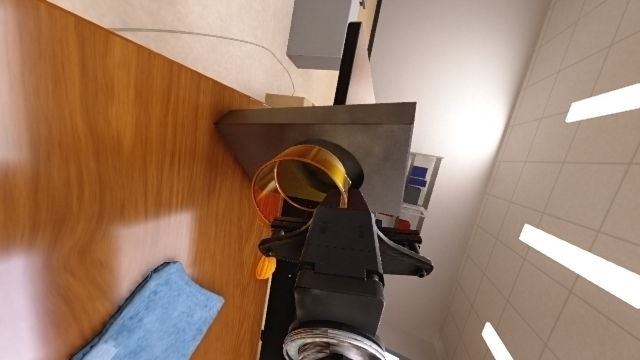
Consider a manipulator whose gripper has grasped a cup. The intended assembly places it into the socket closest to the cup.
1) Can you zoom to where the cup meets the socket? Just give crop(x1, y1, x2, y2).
crop(250, 90, 400, 240)
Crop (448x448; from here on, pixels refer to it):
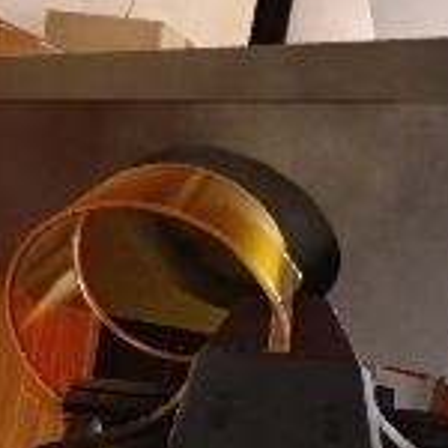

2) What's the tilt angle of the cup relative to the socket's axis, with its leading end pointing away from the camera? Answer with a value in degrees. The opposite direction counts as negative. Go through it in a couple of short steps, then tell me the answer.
If it were straight, the cup would be seen about 56° from end-on
It's seen about 34° from end-on
Its rear end leans 56 - 34 = 22° closer to the camera, so its leading end points farther from the camera
Answer: 22

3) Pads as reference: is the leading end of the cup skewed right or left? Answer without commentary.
Right
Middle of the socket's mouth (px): (223, 242)
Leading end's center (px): (178, 270)
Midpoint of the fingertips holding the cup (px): (281, 321)
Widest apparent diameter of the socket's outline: 236 px
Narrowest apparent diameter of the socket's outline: 150 px
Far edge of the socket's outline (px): (193, 296)
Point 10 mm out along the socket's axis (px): (213, 261)
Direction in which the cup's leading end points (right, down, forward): [0.22, -0.49, 0.85]
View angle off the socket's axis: 51°
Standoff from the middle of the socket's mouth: 21.2 mm
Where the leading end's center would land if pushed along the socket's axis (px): (201, 228)
